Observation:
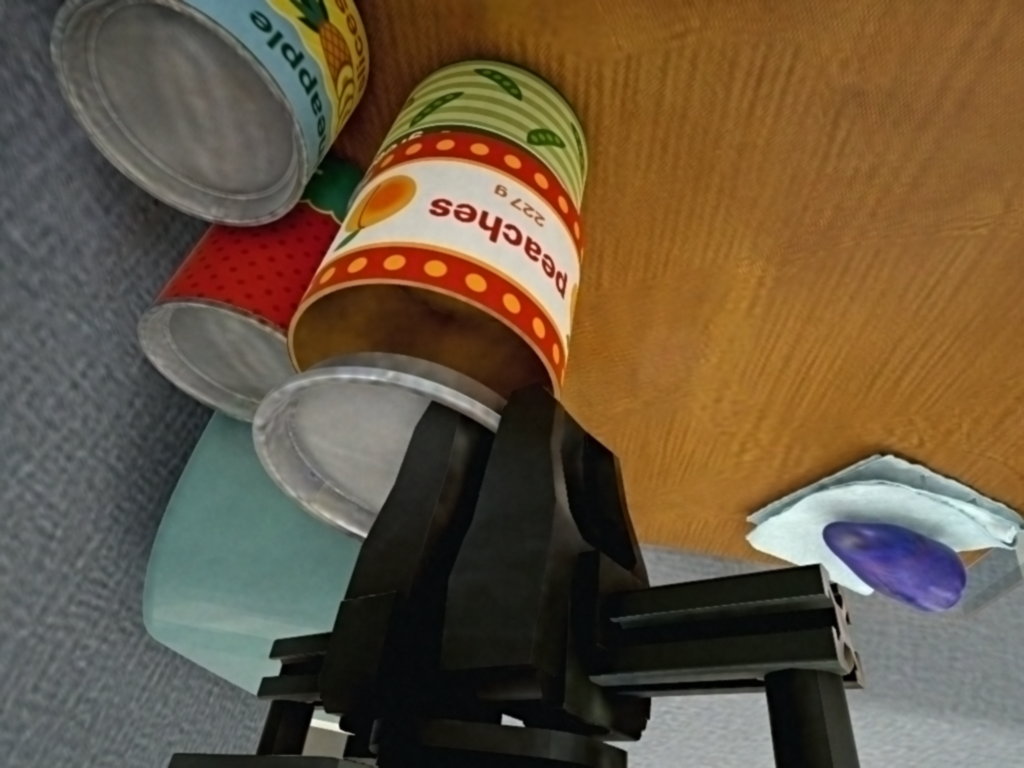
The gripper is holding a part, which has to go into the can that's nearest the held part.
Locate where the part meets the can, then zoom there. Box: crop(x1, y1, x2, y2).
crop(210, 120, 680, 590)
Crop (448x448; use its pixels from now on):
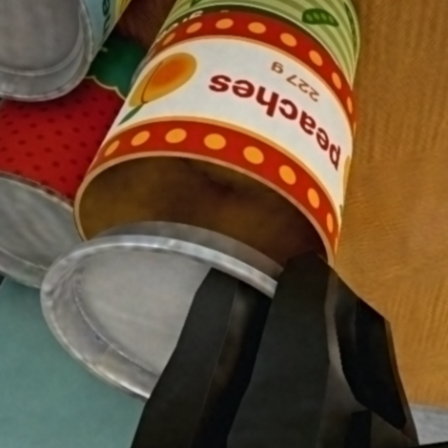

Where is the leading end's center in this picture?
(197, 316)

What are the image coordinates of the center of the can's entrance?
(203, 249)

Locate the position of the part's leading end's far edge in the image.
(176, 375)

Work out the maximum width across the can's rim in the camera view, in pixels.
257 px

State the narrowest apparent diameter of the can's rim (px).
146 px

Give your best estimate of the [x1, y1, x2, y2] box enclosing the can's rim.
[79, 155, 327, 317]

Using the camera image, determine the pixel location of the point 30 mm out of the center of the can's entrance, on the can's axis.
(166, 356)

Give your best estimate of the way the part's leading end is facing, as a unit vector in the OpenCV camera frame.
[0.21, -0.71, 0.67]

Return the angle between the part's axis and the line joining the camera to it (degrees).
56.5 degrees

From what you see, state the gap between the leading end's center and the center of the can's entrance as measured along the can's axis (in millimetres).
18.5 mm

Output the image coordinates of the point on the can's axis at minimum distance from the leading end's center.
(182, 311)

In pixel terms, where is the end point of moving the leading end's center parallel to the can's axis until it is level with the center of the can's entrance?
(217, 254)

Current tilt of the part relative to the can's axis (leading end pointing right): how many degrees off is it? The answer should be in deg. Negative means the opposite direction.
3.4

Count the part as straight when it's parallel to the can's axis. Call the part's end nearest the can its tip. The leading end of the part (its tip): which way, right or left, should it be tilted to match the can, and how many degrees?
Left, 3.4°

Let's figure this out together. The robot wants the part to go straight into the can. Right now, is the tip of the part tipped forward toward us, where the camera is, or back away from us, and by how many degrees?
Back away from us, 4.8 degrees.

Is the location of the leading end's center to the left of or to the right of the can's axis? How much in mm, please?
Right, 3.7 mm

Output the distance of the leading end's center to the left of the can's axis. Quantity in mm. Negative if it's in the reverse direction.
-3.7
